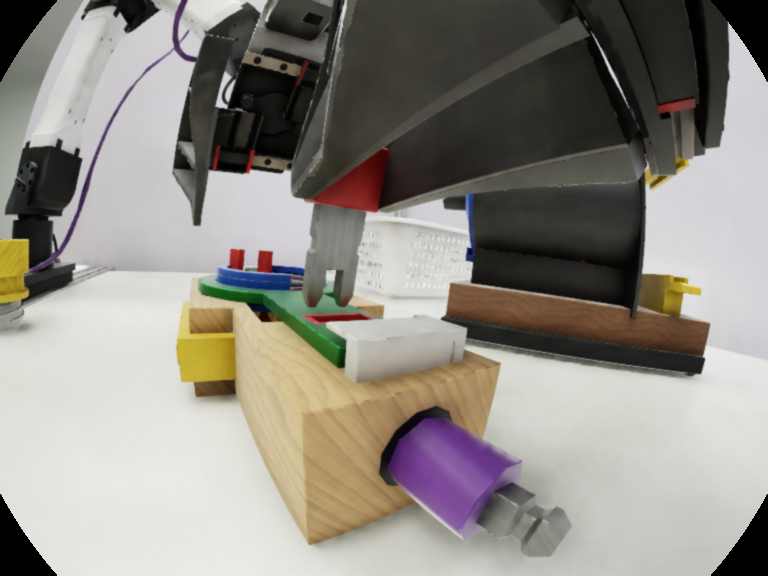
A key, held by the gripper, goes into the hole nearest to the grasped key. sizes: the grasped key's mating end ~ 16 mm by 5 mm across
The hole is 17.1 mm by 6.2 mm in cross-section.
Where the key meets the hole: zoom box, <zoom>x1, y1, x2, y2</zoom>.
<zoom>200, 110, 440, 350</zoom>
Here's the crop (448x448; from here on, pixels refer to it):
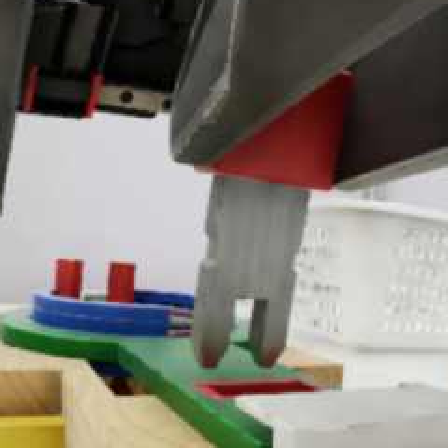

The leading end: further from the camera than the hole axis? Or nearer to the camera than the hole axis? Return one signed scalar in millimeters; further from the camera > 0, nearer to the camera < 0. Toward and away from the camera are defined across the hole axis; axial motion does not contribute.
+4.1

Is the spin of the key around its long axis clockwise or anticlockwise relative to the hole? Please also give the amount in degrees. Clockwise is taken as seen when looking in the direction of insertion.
0°

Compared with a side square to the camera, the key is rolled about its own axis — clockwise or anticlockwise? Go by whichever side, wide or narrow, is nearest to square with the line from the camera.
Anticlockwise

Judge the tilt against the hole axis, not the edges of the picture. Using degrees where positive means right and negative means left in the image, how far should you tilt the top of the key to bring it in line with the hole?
-3°

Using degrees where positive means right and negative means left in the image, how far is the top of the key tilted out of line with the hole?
3°

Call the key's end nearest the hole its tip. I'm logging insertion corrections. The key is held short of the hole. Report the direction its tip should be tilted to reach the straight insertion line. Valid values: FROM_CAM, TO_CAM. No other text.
TO_CAM
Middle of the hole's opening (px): (264,388)
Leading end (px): (235,366)
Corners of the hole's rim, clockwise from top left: (208,385), (299,382), (319,390), (224,395)
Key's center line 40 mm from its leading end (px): (272,129)
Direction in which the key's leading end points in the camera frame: [-0.17, 0.96, 0.21]
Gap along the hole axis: 2.5 mm
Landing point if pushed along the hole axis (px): (234,380)
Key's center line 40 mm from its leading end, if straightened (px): (257,132)
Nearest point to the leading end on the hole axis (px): (266,373)
